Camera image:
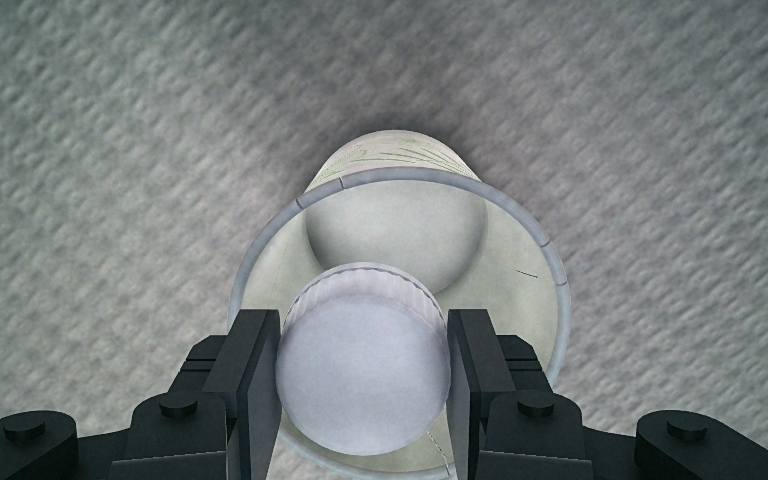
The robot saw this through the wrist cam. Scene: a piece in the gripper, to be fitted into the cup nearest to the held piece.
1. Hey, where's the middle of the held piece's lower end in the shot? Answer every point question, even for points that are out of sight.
(365, 340)

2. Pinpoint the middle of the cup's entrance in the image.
(402, 338)

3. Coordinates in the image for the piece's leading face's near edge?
(364, 261)

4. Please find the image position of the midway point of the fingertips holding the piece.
(363, 372)

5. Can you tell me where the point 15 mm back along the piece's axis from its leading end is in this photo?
(363, 372)

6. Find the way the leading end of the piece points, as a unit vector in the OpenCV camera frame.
[0.00, -0.27, 0.96]

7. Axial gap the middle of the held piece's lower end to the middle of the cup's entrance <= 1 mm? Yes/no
No

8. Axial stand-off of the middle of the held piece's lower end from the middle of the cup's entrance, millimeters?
11.6 mm

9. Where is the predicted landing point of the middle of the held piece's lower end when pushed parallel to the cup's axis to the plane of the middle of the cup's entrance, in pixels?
(366, 314)

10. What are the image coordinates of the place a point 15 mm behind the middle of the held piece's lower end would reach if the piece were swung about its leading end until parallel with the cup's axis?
(363, 378)

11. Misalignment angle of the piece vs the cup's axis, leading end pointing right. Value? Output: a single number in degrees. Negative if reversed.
0

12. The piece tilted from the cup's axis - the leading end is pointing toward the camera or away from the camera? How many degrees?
Away, 5°

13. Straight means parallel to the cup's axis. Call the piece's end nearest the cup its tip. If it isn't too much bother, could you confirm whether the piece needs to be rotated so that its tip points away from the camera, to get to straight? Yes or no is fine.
No

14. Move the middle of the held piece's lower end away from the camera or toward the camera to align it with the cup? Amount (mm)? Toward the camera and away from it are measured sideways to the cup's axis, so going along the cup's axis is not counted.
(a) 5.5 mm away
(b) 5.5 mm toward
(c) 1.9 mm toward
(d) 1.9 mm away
a
